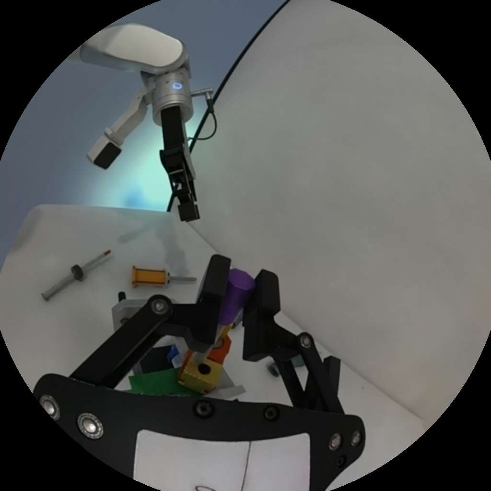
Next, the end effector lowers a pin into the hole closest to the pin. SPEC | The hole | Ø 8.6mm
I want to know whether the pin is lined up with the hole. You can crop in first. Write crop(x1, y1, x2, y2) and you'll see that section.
crop(170, 310, 270, 410)
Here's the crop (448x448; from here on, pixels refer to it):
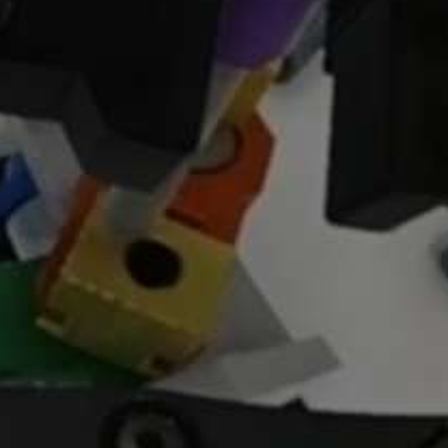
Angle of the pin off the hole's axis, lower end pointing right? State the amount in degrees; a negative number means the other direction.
0
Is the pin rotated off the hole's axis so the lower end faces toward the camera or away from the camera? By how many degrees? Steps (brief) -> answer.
Lower end at (122, 227)
50 mm back along its center line: (224, 34)
If it were straight, that would be at (231, 28)
The difference has a component of 7.5 px toward the camera
At about 6.25 px/mm, that's 7.5 / 6.25 = 1.2 mm
Its rear end leans asin(1.2 / 50) = 1° that way, so its lower end points away from the camera
Answer: away, 1°
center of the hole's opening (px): (153, 263)
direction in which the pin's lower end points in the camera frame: [-0.40, 0.84, 0.36]
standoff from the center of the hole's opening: 4.8 mm
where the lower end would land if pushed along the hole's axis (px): (115, 239)
